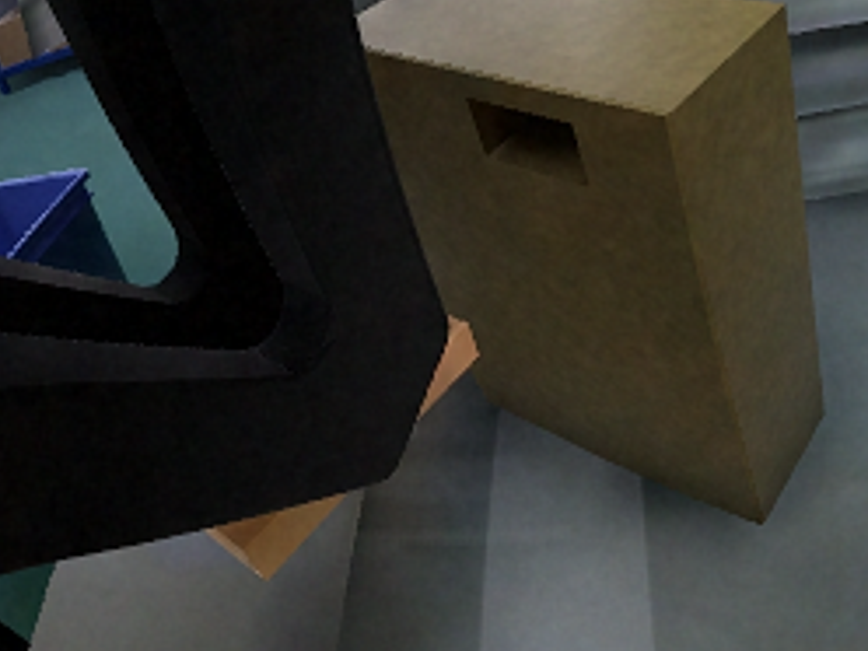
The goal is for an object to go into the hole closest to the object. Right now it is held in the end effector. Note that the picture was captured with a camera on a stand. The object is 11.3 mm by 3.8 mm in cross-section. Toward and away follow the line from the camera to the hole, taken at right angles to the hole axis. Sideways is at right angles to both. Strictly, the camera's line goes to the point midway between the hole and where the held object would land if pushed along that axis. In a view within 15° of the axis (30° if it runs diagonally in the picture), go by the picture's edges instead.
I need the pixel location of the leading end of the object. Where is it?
(428, 323)
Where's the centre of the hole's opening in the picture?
(525, 141)
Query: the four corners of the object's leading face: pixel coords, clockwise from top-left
(381, 291), (468, 323), (478, 355), (392, 322)
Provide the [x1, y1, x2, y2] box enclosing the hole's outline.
[466, 97, 589, 187]
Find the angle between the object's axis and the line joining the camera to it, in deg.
61
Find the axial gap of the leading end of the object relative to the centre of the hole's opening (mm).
20
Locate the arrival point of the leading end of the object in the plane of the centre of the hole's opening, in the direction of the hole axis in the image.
(557, 196)
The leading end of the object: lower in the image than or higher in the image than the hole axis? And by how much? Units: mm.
6 mm lower
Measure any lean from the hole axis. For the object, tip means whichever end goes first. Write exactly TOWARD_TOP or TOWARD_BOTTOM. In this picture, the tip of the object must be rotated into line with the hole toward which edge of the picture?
TOWARD_TOP
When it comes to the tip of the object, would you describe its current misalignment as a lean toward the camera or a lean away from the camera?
Away
